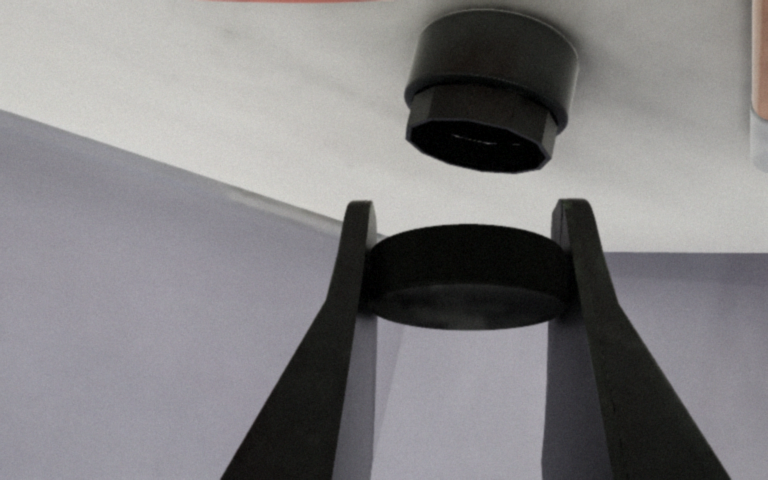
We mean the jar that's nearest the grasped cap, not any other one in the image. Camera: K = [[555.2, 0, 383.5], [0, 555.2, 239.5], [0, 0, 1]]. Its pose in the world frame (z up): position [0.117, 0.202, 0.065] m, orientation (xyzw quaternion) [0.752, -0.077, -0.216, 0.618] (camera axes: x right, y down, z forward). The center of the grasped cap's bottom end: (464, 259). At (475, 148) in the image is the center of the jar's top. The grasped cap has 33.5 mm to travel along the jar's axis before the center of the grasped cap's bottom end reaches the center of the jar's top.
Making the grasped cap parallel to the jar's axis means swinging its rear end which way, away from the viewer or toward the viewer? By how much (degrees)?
Away, 11 degrees
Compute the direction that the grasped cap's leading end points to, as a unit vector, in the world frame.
[-0.25, -0.12, -0.96]
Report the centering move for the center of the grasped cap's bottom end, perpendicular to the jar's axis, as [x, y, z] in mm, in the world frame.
[-7.4, -12.7, 0.0]
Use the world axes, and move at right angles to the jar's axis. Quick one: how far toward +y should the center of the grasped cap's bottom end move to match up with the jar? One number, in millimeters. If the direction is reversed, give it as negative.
-12.7
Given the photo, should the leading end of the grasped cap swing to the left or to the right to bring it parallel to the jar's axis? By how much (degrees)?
Right, 12 degrees
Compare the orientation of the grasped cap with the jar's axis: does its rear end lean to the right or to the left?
Right
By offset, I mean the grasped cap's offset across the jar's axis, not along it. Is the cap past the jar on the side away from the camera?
No
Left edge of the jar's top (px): (404, 134)
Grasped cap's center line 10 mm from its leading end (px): (464, 298)
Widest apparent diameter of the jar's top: 147 px
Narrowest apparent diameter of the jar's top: 49 px
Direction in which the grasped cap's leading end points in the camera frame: [0.04, -0.93, 0.35]
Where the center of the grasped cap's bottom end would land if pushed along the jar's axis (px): (491, 132)
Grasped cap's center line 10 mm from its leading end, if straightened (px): (455, 298)
